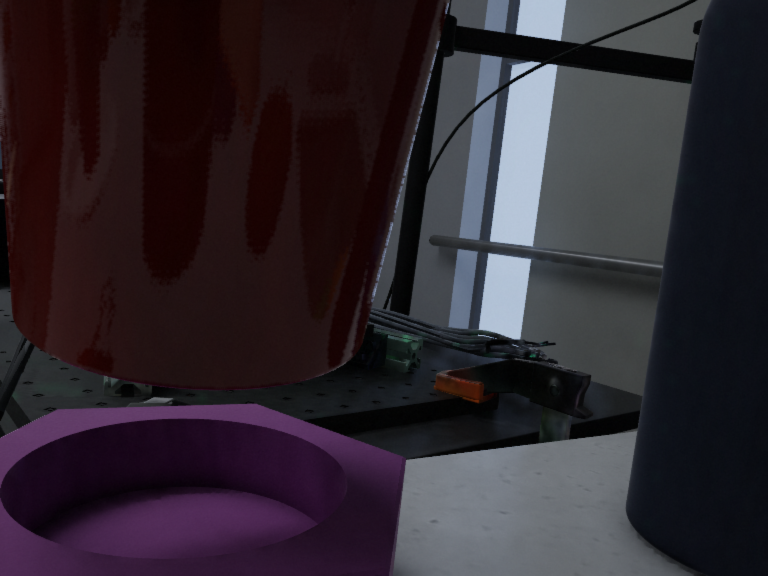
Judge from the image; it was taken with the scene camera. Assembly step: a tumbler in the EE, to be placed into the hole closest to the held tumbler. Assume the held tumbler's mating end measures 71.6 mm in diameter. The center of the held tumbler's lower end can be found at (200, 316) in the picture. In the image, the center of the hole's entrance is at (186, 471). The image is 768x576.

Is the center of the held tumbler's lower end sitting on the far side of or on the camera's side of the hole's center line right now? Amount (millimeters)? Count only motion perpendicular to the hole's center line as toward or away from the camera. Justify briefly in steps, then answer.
Lower end at (200, 316), hole at (186, 471)
Gap along the axis ≈ 37.8 mm
Pushed straight in, it lands at (187, 487)
Its miss has a component of 15.5 px towards the camera
Scale that way ≈ 1.89 px/mm
Offset = 15.5 / 1.89 = 8.2 mm
So: camera's side, 8.2 mm
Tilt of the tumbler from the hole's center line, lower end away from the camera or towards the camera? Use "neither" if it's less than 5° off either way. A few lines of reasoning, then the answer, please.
If it were straight, the tumbler would be seen about 80° from end-on
It's seen about 69° from end-on
Its back end leans 80 - 69 = 11° towards the camera, so its lower end points away from the camera
So: away
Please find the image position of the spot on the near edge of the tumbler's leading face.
(194, 393)
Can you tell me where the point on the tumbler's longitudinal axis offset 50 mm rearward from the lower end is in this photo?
(226, 70)
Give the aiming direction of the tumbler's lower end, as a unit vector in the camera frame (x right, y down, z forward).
[-0.18, 0.94, 0.28]
